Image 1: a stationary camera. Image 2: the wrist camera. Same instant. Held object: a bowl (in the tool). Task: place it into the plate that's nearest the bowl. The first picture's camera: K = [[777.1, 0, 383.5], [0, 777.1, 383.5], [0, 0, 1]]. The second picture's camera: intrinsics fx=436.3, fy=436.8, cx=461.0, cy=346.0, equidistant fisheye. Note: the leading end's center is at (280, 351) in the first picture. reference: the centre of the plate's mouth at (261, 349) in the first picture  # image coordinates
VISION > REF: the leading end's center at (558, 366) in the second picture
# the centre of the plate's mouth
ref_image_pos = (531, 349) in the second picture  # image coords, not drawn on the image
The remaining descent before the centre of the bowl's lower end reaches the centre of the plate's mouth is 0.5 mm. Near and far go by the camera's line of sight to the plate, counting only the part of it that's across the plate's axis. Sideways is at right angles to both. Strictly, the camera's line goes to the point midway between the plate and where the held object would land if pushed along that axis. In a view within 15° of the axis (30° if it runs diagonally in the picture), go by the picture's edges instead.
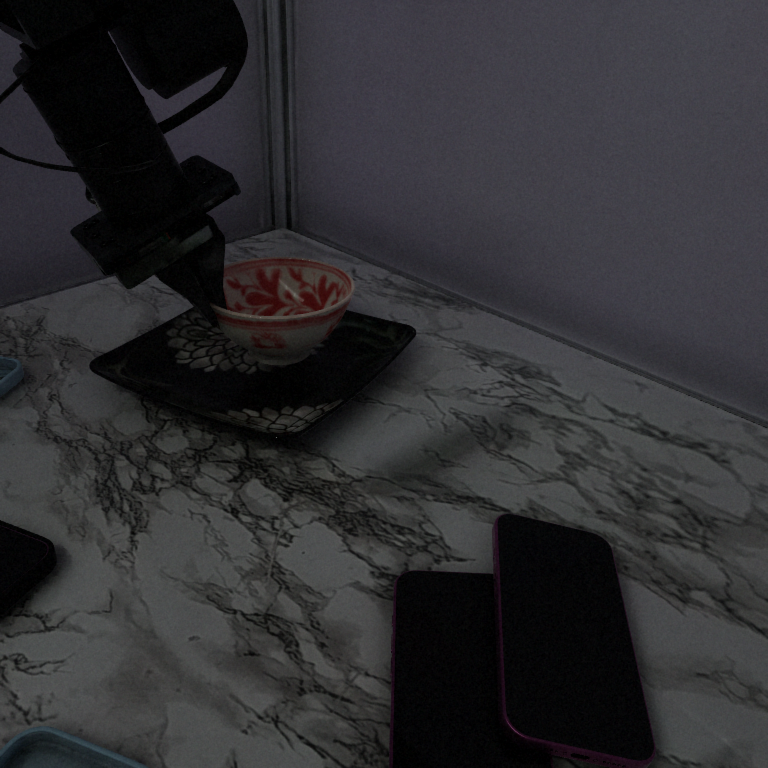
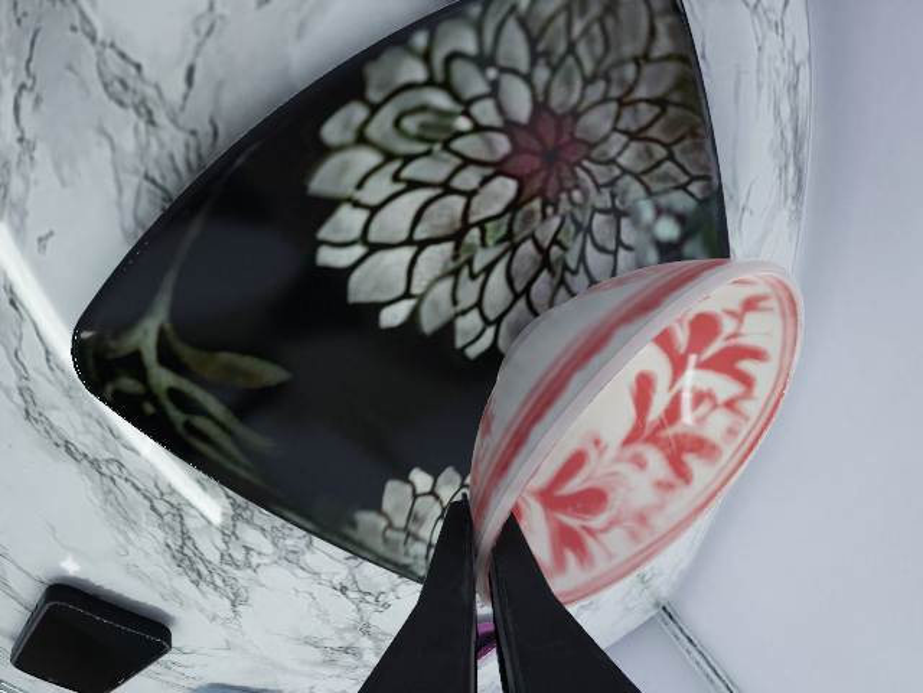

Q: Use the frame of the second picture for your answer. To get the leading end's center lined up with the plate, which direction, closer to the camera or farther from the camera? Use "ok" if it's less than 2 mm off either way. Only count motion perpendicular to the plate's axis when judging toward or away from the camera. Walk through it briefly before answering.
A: The second picture: leading end at (558, 366), plate at (531, 349)
The first picture: leading end at (280, 351), plate at (261, 349)
Let g be the gap along the axis, d the offset away from the second picture's camera, and s the offset downward in the second picture
s ≈ -2.0 mm
In the second picture it looks 10.7 mm out along the axis: 0.72 g + 0.69 d + 0.01 s = 10.7
In the first picture it looks -1.8 mm out along the axis: 0.88 g - 0.2 d - 0.43 s = -1.8
Solving: g = 0.4 mm, d = 15.1 mm
=> Closer
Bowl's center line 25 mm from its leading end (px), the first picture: (279, 322)
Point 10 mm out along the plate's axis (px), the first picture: (261, 338)
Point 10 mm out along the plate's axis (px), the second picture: (549, 366)
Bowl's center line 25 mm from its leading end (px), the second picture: (605, 408)
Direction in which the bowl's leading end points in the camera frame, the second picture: [-0.42, -0.48, 0.77]
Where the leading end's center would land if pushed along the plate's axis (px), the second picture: (558, 366)
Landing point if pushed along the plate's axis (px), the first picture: (280, 351)
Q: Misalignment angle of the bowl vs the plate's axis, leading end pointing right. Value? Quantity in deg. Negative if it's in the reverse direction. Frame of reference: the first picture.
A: 0
